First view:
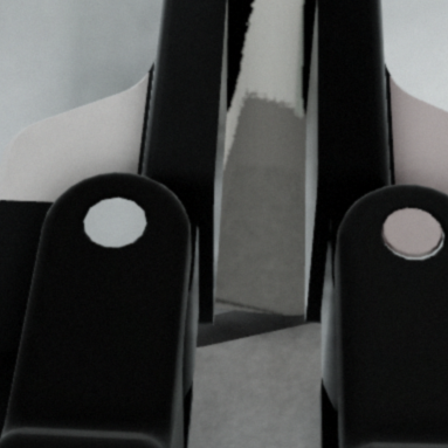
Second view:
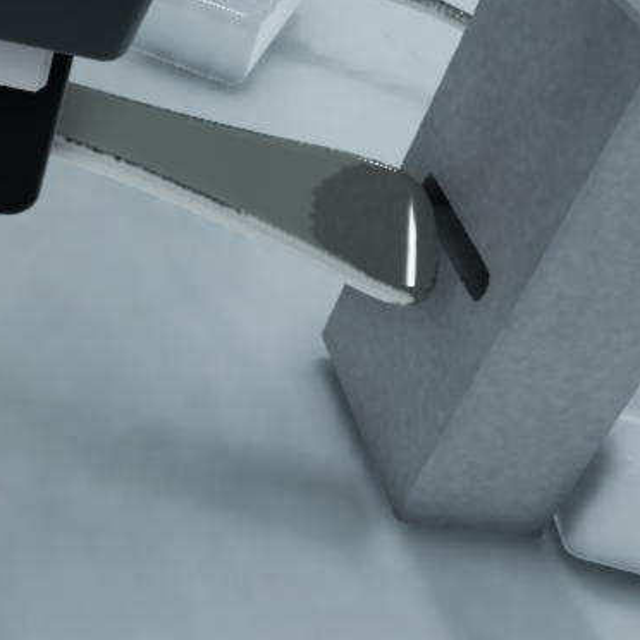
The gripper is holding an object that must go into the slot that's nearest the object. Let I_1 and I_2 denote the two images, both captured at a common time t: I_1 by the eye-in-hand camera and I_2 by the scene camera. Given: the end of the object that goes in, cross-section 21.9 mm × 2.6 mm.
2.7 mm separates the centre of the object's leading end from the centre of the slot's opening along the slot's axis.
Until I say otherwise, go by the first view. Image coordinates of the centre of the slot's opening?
x=263, y=318
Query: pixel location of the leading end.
x=245, y=306
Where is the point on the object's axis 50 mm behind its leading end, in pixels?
x=252, y=101
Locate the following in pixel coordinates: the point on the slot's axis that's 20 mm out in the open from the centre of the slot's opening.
x=245, y=243
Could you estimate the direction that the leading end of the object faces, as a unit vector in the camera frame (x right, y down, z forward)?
[-0.03, 0.60, 0.80]
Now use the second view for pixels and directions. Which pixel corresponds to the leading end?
x=434, y=247
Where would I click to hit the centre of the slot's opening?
x=452, y=235
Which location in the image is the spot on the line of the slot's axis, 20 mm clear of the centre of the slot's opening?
x=303, y=209
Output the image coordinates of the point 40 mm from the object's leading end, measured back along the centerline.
x=128, y=150
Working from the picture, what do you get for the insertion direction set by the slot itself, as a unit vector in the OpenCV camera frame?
[0.96, 0.14, 0.25]
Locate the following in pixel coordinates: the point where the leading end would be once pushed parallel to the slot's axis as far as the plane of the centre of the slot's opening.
x=454, y=251
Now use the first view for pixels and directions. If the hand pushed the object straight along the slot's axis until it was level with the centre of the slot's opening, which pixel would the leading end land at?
x=248, y=316
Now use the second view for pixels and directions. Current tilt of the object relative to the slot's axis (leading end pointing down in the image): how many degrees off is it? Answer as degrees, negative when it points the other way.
8
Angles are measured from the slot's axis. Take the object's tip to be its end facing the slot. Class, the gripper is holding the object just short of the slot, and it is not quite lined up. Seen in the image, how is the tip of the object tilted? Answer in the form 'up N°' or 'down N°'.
down 8°
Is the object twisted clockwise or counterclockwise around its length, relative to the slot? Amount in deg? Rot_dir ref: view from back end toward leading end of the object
Clockwise, 17°
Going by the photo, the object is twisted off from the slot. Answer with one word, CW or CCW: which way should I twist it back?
CCW
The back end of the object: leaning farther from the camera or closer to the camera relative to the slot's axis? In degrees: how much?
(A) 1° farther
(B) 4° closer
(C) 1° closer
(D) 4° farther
D
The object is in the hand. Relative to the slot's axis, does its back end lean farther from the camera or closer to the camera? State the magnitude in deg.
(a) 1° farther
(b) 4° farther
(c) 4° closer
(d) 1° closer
b
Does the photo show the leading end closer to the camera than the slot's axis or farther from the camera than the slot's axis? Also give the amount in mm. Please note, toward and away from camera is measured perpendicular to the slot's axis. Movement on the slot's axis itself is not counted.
Closer, 1 mm
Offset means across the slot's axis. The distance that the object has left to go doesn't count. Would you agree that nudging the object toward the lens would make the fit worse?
Yes
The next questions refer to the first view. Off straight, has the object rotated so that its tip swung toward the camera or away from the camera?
Away from the camera
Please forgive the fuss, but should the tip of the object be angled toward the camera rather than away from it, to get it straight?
Yes
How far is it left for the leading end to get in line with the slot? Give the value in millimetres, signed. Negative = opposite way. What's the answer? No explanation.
-2
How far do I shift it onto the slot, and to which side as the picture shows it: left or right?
2 mm to the right
